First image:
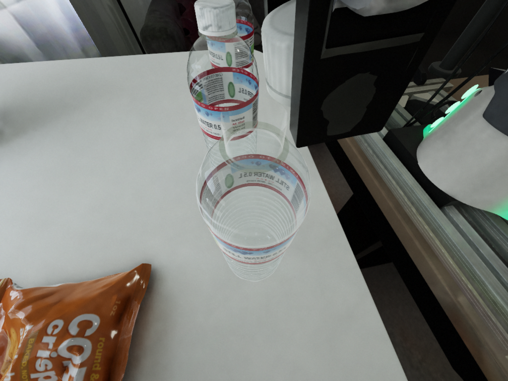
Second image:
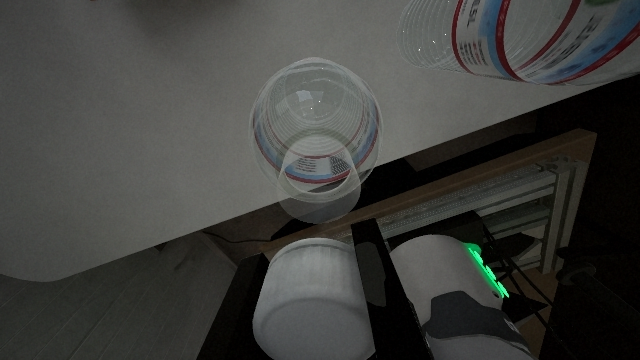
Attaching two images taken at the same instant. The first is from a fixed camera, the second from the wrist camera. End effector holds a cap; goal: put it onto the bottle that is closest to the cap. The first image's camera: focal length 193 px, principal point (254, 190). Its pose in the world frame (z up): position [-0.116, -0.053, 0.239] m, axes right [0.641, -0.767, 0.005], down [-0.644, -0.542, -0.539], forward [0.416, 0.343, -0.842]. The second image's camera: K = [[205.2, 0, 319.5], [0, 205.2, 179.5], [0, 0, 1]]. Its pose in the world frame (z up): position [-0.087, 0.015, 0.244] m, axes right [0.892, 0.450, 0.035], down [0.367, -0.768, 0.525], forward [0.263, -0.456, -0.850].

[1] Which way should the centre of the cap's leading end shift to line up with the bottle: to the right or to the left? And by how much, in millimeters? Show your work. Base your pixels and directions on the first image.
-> Leading end at (316, 77), bottle at (254, 143)
Gap along the axis ≈ 29.3 mm
Pushed straight on, it lands at (296, 151)
Its miss has a component of 43.1 px to the right
Scale that way ≈ 2.43 px/mm
Offset = 43.1 / 2.43 = 17.7 mm
So: left, 17.7 mm
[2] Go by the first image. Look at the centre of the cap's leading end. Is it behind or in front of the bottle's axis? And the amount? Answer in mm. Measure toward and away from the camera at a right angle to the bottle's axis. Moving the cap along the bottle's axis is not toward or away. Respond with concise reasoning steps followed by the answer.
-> The first image: leading end at (316, 77), bottle at (254, 143)
The second image: leading end at (319, 280), bottle at (317, 170)
Let g be the gap along the axis, d the offset away from the first image's camera, and s the offset to the right in the first image
s ≈ 17.8 mm
In the first image it looks 18.2 mm out along the axis: 0.72 g + 0.68 d - 0.1 s = 18.2
In the second image it looks -1.2 mm across the axis (right is positive): 1.0 d + 0.03 s = -1.2
Solving: g = 29.4 mm, d = -1.7 mm
So: in front, 1.7 mm
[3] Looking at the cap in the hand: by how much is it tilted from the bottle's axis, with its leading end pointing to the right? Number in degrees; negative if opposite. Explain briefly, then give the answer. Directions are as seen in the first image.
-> Leading end at (316, 77)
10 mm back along its center line: (320, 34)
If it were straight, that would be at (328, 33)
The difference has a component of 7.3 px to the left
At about 4.32 px/mm, that's 7.3 / 4.32 = 1.7 mm
Its tail end leans asin(1.7 / 10) = 10° that way, so its leading end points to the right
So: +10
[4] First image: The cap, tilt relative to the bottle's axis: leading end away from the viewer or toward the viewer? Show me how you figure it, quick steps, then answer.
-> If it were straight, the cap would be seen about 64° from end-on
It's seen about 61° from end-on
Its tail end leans 64 - 61 = 3° toward the viewer, so its leading end points away from the viewer
So: away
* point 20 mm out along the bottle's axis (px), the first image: (254, 98)
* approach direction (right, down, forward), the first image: [0.00, 0.54, 0.84]
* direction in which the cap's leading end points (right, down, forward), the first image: [0.17, 0.52, 0.84]
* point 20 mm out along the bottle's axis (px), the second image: (319, 207)
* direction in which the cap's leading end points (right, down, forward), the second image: [0.02, -0.38, 0.93]
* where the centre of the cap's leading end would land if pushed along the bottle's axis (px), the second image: (316, 210)
